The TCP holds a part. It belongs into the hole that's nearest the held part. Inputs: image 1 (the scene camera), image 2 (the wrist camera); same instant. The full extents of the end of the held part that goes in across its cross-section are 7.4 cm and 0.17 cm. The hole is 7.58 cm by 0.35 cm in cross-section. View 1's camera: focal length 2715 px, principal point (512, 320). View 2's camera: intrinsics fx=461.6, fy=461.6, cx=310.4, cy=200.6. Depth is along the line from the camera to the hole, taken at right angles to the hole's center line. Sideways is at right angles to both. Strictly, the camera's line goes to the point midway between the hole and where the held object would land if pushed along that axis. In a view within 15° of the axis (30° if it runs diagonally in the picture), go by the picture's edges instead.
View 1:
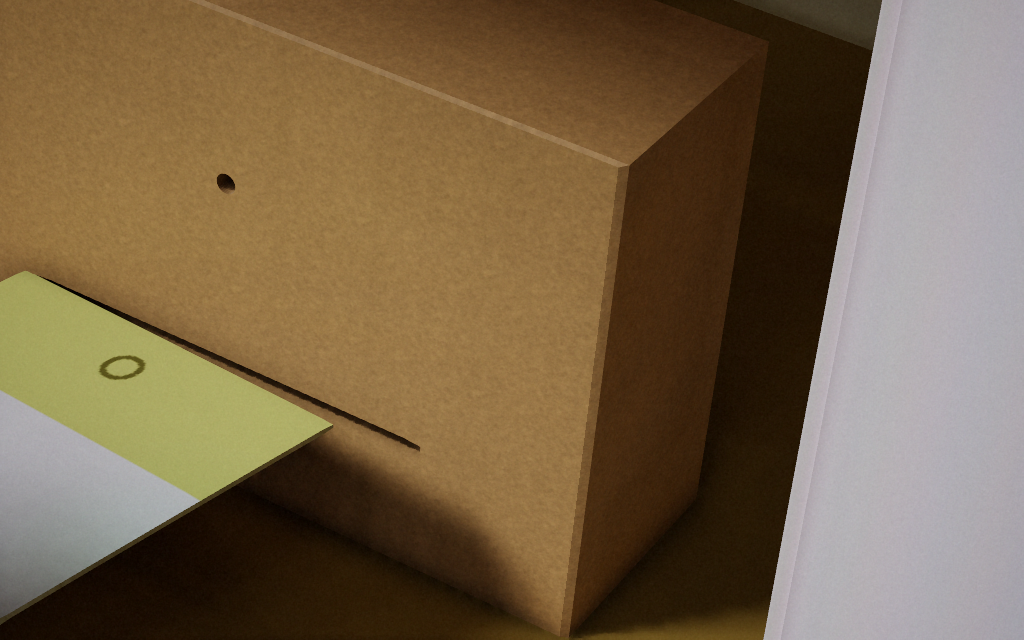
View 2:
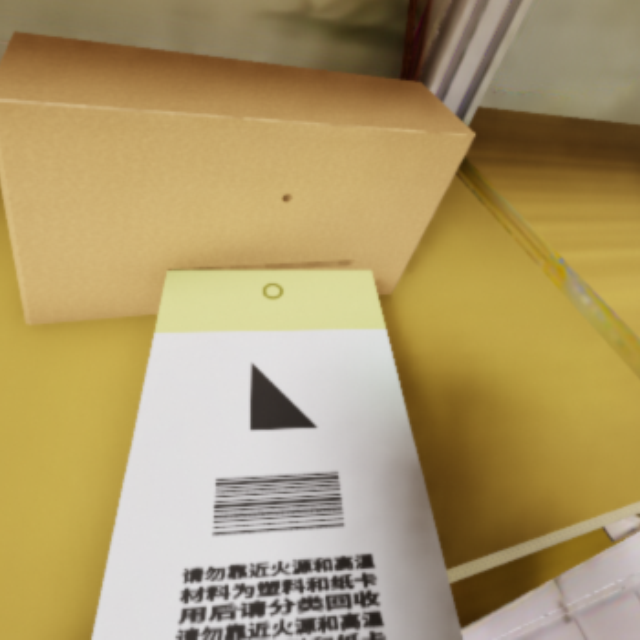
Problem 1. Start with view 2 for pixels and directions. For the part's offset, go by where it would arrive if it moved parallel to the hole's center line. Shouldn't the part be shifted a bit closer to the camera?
No
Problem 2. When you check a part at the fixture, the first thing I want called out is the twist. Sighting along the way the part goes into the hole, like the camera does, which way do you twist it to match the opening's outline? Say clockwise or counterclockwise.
clockwise
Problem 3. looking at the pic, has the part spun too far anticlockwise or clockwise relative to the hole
anticlockwise
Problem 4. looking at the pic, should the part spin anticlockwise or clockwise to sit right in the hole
clockwise
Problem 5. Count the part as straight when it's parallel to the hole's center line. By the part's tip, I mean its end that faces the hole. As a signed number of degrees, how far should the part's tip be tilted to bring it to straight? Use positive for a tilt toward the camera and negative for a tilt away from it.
+3°
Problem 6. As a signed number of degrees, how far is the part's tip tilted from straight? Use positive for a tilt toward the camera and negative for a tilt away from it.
-3°
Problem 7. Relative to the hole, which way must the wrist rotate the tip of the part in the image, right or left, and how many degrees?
Left, 12 degrees
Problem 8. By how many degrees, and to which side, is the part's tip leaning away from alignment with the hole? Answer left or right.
12 degrees, right
